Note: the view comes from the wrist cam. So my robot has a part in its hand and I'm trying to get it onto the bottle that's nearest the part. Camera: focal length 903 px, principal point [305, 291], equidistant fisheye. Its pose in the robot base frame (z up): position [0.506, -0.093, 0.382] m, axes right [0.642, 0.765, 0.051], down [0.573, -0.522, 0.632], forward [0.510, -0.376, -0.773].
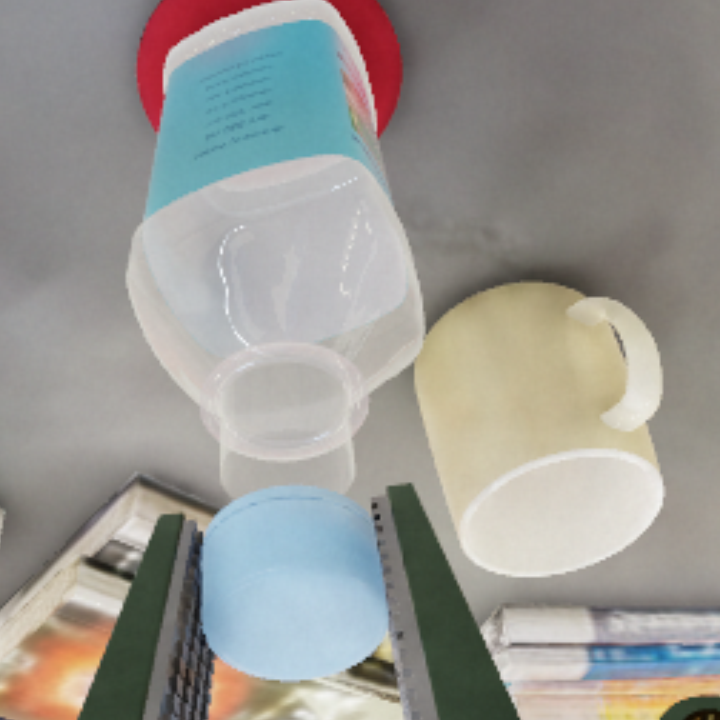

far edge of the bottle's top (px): [287, 462]
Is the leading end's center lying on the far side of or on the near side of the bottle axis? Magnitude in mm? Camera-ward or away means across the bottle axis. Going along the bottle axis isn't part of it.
3.6 mm to the far side
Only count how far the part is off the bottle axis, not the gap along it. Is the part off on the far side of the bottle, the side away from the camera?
Yes
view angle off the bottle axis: 46.6°
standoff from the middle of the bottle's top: 31.2 mm
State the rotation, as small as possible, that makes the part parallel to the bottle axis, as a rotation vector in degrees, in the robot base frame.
[6, 7, 0]
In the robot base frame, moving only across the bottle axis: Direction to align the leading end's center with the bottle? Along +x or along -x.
-x
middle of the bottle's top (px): [284, 407]
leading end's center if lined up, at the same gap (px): [290, 536]
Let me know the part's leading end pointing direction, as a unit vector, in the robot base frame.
[0.12, -0.11, -0.99]
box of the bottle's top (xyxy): [199, 345, 368, 462]
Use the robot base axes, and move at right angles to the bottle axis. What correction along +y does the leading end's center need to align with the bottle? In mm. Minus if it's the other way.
2.3
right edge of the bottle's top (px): [369, 403]
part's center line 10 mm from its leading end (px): [293, 590]
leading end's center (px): [291, 548]
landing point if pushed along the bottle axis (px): [284, 420]
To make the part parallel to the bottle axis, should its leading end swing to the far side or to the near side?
near side
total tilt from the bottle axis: 9.1°
